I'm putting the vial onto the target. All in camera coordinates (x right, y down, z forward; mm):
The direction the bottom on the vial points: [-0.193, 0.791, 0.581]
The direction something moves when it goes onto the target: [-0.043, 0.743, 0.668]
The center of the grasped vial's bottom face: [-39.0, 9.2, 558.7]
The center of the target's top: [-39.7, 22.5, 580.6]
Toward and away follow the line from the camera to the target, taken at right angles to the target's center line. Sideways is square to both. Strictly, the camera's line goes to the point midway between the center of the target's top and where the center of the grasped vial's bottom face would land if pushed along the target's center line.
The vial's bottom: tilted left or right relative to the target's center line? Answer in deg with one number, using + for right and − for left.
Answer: -9

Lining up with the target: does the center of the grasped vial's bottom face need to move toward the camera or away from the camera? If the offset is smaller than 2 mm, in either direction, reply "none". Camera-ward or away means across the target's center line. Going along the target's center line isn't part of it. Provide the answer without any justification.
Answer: away

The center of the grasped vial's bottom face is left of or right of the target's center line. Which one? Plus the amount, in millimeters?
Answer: left, 0.8 mm

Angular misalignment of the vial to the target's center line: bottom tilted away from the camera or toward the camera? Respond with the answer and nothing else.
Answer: toward
